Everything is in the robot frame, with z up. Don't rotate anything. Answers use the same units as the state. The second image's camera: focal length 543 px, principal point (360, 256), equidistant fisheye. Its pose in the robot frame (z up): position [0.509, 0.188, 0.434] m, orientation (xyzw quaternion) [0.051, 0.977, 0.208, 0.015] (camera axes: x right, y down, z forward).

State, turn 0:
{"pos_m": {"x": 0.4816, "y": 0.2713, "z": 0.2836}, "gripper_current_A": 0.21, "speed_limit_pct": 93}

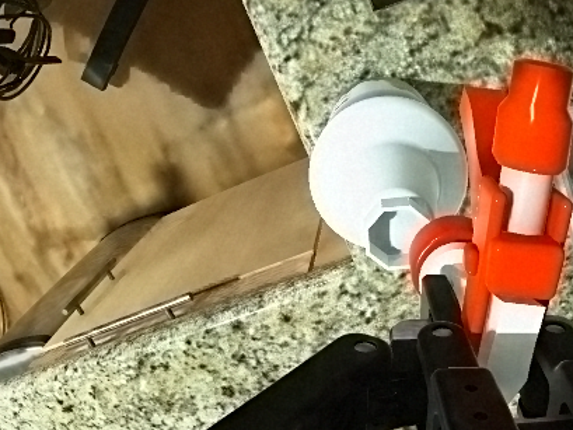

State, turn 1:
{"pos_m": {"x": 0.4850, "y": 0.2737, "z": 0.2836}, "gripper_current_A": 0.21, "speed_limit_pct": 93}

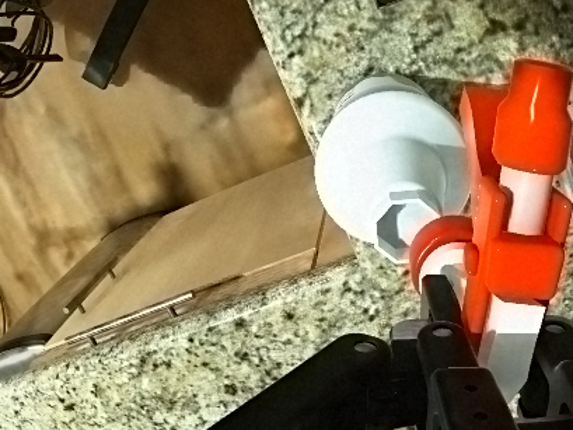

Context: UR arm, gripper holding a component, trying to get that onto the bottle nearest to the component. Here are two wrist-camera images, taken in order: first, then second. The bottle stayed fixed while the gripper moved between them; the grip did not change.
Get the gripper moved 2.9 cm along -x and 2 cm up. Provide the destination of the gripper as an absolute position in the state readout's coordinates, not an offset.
{"x": 0.4560, "y": 0.2737, "z": 0.3036}
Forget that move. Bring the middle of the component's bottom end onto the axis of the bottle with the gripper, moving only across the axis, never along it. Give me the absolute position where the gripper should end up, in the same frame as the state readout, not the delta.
{"x": 0.5010, "y": 0.2644, "z": 0.2836}
